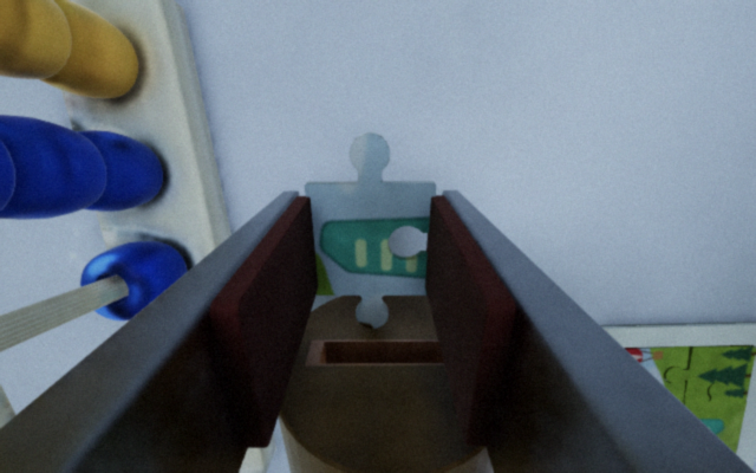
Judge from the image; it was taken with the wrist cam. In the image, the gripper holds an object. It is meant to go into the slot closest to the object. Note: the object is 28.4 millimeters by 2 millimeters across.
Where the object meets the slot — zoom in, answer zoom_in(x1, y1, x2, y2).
zoom_in(200, 20, 580, 400)
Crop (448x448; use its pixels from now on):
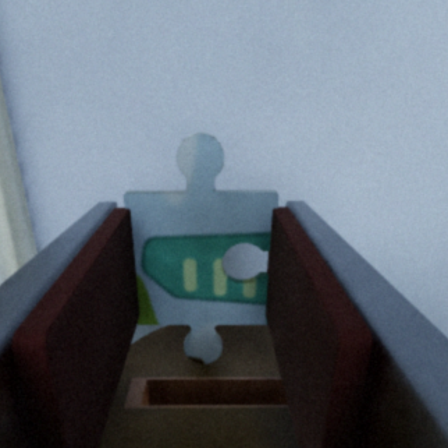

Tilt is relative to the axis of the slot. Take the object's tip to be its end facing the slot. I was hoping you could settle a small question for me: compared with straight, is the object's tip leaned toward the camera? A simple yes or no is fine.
Yes

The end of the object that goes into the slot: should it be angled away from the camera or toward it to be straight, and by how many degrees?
Away from the camera, 2°

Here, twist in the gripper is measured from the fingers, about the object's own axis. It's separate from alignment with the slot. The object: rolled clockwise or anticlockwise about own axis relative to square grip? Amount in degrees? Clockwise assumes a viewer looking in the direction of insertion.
0 degrees

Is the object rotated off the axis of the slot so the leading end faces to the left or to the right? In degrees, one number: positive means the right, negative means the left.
-1

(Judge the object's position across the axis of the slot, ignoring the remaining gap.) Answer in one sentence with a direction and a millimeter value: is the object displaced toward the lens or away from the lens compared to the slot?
It is displaced 8.6 mm away from the lens.

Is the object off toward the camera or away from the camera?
away from the camera

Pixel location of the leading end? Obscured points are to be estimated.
[203, 361]

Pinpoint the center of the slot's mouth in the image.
[224, 391]

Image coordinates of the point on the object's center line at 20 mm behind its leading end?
[202, 282]

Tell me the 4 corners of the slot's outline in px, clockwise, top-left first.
[146, 379], [302, 379], [310, 404], [140, 405]

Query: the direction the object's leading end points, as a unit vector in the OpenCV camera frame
[0.00, 0.92, 0.40]

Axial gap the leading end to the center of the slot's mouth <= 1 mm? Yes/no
Yes

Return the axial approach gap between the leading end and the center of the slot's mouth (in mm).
0.6

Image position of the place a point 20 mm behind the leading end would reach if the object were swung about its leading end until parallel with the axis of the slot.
[201, 283]

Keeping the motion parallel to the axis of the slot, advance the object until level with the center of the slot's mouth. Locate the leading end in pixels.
[203, 363]
